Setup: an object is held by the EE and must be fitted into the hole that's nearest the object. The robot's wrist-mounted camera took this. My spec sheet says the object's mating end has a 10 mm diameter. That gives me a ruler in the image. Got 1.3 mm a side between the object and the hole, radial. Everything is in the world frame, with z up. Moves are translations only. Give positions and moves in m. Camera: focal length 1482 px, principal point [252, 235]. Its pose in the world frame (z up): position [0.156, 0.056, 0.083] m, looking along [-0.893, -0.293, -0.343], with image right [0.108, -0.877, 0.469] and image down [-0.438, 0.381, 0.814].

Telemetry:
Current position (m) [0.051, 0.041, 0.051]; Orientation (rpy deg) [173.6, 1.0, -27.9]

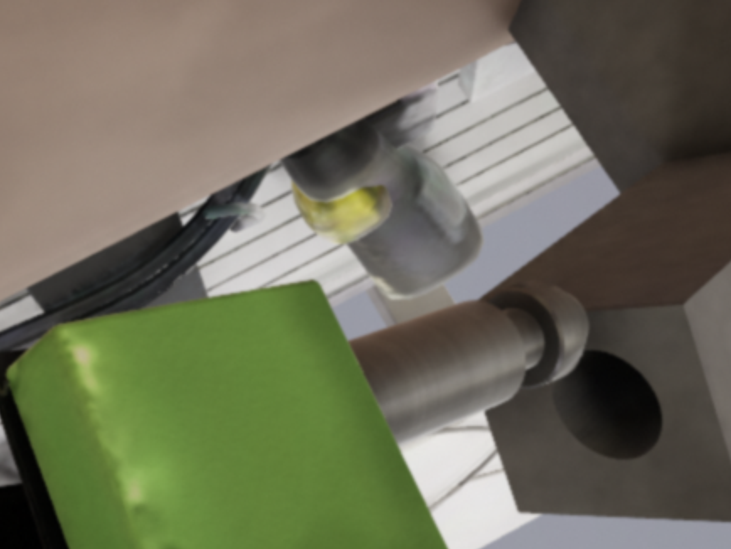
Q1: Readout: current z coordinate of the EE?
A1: 0.051

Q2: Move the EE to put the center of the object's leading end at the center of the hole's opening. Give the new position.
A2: [0.042, 0.037, 0.059]
